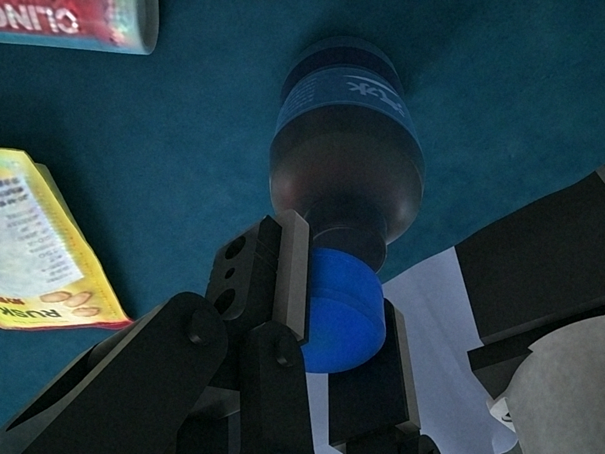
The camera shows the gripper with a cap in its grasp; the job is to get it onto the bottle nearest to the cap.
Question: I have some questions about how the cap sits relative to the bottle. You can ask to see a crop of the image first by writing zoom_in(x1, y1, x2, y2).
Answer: zoom_in(160, 110, 420, 370)
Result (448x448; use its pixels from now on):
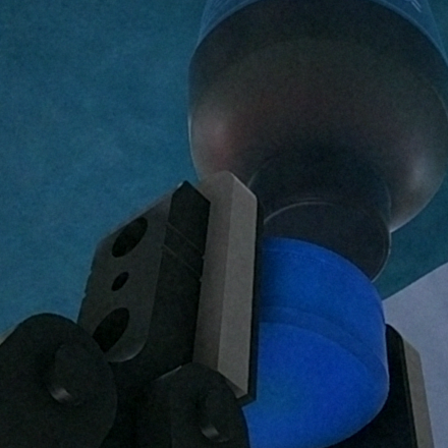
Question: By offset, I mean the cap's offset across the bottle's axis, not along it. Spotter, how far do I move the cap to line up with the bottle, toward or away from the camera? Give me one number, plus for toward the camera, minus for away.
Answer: -11.2 mm
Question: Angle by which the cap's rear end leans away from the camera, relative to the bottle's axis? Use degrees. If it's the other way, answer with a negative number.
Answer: 3
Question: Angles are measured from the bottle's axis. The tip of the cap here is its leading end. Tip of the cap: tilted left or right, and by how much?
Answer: Left by 2°
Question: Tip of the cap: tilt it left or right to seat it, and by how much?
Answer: Right by 2°
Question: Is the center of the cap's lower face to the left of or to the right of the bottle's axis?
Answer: Left
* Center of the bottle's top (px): (316, 253)
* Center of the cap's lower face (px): (274, 315)
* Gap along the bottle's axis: 27.2 mm
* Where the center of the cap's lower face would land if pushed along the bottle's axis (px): (279, 205)
